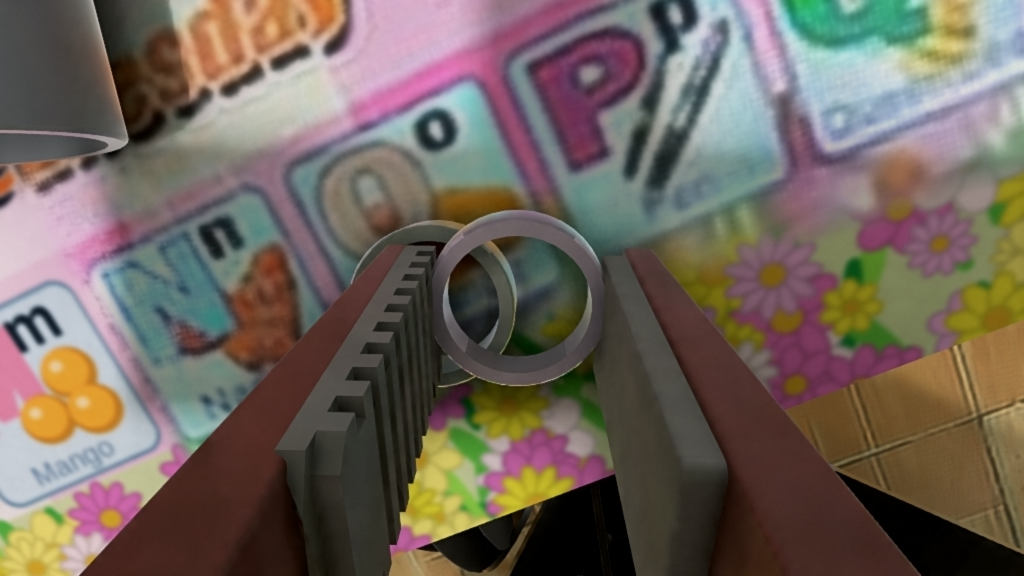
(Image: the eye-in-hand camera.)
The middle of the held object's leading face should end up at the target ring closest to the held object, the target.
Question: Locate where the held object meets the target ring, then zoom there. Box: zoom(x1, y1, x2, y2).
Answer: zoom(210, 6, 780, 576)
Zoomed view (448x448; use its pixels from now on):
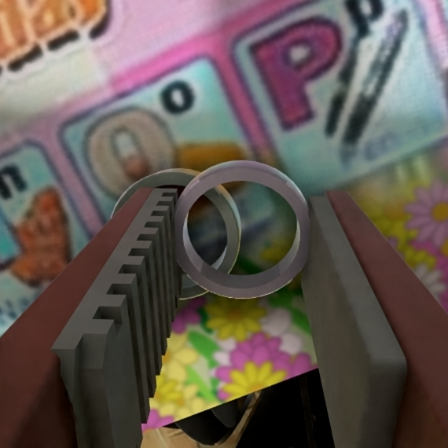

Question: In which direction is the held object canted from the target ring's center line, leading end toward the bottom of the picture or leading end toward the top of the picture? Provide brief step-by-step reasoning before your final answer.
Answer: Leading end at (241, 226)
10 mm back along its center line: (240, 250)
If it were straight, that would be at (240, 240)
The difference has a component of 9.9 px toward the bottom of the picture
At about 6.28 px/mm, that's 9.9 / 6.28 = 1.6 mm
Its tail end leans asin(1.6 / 10) = 9° that way, so its leading end points toward the top of the picture
Answer: up

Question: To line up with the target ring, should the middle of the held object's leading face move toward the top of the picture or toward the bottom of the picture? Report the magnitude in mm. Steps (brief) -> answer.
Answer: Leading end at (241, 226), target ring at (173, 238)
Gap along the axis ≈ 2.1 mm
Pushed straight on, it lands at (242, 224)
Its miss has a component of 14.6 px toward the top of the picture
Scale that way ≈ 5.32 px/mm
Offset = 14.6 / 5.32 = 2.7 mm
Answer: 2.7 mm down

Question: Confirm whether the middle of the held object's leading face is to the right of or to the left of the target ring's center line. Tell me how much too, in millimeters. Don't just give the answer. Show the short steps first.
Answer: Leading end at (241, 226), target ring at (173, 238)
Gap along the axis ≈ 2.1 mm
Pushed straight on, it lands at (242, 224)
Its miss has a component of 68.7 px right
Scale that way ≈ 5.45 px/mm
Offset = 68.7 / 5.45 = 12.6 mm
Answer: 12.6 mm right

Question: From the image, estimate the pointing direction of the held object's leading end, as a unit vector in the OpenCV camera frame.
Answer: [0.03, -0.36, 0.93]

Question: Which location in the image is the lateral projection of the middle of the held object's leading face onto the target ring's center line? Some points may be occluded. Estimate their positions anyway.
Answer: (171, 241)
